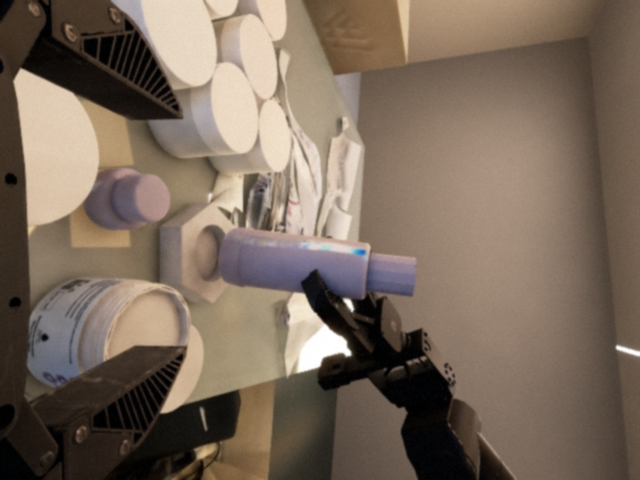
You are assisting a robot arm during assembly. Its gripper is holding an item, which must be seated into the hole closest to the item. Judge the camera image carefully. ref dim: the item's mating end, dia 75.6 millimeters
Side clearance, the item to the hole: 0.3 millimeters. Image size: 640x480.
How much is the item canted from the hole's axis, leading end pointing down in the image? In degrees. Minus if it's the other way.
-5
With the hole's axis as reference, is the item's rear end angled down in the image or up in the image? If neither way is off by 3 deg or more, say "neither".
down
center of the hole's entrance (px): [212, 253]
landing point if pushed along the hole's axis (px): [211, 254]
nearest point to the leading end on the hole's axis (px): [231, 253]
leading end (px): [230, 255]
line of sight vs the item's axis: 65 deg
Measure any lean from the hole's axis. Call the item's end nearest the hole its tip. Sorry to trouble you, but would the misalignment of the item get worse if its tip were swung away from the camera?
No
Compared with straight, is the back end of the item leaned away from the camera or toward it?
Away from the camera
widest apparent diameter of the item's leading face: 53 px
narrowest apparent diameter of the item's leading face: 23 px
